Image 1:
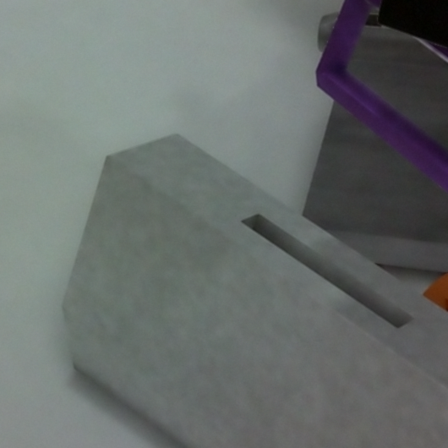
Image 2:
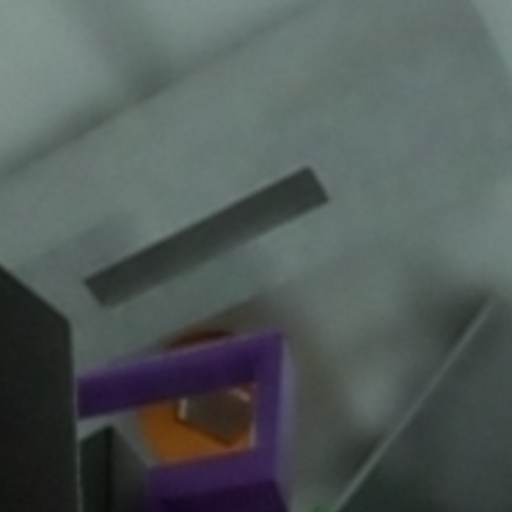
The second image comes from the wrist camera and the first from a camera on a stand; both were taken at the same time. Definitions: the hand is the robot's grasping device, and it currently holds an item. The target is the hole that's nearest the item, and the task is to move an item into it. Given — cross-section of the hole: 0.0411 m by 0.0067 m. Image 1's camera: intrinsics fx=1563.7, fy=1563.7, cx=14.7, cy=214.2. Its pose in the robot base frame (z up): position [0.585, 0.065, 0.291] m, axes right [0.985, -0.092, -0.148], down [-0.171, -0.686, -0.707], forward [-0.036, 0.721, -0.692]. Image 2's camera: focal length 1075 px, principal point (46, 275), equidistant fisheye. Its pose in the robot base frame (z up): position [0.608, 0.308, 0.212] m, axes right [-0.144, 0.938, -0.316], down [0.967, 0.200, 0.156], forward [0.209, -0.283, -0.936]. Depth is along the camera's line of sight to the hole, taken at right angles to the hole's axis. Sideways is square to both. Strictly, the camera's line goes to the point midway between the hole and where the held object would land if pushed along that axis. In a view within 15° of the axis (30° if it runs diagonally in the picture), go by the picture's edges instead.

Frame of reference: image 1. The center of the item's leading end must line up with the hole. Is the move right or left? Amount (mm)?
Left, 1.8 mm

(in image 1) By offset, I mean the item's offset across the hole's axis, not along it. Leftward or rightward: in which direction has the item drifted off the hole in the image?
Rightward

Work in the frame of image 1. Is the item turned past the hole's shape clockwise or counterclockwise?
clockwise

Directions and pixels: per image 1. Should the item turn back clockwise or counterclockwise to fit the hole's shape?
counterclockwise

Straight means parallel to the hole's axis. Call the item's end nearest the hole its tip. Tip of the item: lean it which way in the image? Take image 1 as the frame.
Right

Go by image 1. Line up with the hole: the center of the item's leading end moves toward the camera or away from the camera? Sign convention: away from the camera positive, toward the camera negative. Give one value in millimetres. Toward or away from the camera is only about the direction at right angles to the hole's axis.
+6.1

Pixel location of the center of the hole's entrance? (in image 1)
(325, 268)

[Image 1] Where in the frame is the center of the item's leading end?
(388, 138)

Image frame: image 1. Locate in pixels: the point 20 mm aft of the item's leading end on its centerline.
(429, 47)

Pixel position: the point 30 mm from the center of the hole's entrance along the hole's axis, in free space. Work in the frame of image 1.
(375, 145)

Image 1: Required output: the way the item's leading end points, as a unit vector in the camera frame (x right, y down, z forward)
[-0.25, 0.81, 0.53]

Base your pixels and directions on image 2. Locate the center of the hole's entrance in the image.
(202, 241)

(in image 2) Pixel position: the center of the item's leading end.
(136, 370)

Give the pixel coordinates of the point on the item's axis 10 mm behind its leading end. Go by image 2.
(124, 423)

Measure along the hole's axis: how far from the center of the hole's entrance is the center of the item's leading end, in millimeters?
35.1 mm

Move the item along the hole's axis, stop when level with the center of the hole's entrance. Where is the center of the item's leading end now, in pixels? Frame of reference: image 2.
(162, 229)

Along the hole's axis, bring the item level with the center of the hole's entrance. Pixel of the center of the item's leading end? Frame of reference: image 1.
(328, 286)

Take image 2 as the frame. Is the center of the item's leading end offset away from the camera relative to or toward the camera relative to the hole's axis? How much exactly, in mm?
Toward, 1.1 mm

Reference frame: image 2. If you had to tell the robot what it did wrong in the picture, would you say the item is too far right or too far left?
I'd say it's too far left.

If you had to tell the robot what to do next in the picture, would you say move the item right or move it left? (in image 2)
I'd say move it right.

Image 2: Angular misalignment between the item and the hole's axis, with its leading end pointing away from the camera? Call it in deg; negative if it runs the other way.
-1
